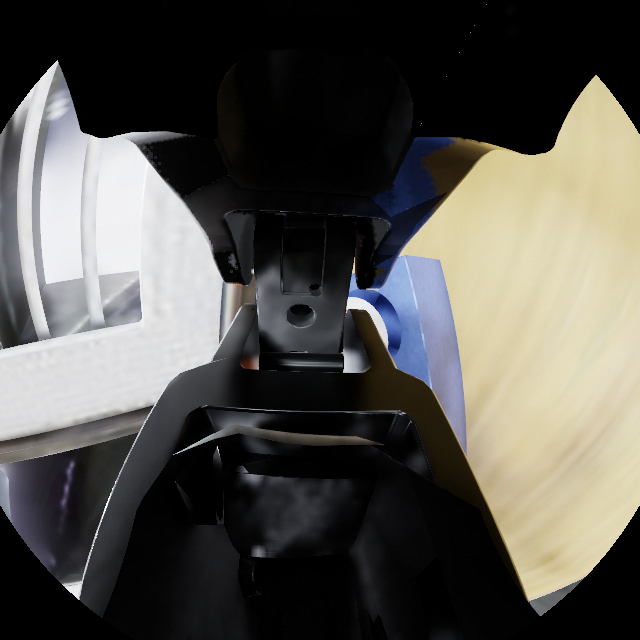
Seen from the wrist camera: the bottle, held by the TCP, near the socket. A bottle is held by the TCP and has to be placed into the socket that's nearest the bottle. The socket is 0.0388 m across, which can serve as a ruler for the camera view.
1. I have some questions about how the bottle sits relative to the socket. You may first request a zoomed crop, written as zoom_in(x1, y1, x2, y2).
zoom_in(260, 220, 440, 400)
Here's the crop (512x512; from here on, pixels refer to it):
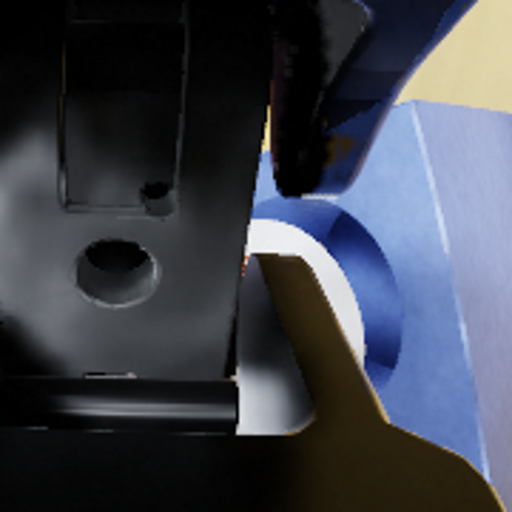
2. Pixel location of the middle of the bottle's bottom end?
[274, 332]
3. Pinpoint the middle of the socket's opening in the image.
[298, 312]
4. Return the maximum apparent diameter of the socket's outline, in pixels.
234
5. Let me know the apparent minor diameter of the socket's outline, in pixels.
186
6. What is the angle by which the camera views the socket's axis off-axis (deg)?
38
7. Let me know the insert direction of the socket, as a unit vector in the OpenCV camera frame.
[0.71, -0.16, 0.68]
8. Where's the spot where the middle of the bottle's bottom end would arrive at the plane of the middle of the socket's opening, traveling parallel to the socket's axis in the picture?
[310, 320]
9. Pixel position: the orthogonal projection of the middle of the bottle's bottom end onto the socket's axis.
[261, 323]
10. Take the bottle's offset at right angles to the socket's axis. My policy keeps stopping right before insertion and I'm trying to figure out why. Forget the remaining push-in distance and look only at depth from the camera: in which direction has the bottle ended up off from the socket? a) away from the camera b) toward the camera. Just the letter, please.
b
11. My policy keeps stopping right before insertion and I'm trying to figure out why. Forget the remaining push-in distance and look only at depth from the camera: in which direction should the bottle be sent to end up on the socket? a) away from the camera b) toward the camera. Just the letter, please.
a
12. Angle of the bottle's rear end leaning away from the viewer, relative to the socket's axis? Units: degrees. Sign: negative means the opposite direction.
4
